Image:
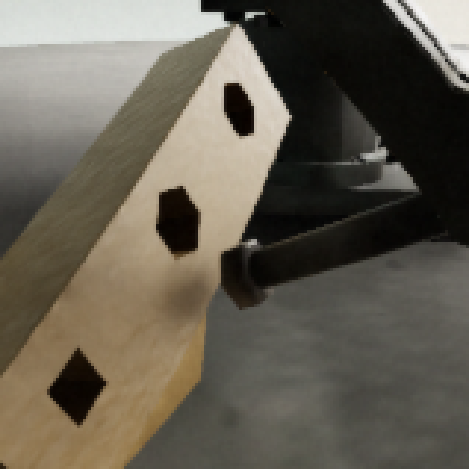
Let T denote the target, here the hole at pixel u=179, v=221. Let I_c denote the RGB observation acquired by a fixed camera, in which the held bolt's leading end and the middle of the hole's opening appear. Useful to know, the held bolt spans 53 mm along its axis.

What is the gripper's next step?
Tilt the held bolt's back end 8° toward the bottom of the picture, pivoting on its leading end. Shift the held bolt 9 mm toward the top of the picture and 5 mm to the near side. Then slide it straight in.
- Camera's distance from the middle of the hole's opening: 8.3 cm
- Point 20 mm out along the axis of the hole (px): [311, 196]
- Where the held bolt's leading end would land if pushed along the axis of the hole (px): [209, 279]
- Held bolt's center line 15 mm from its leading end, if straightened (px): [333, 265]
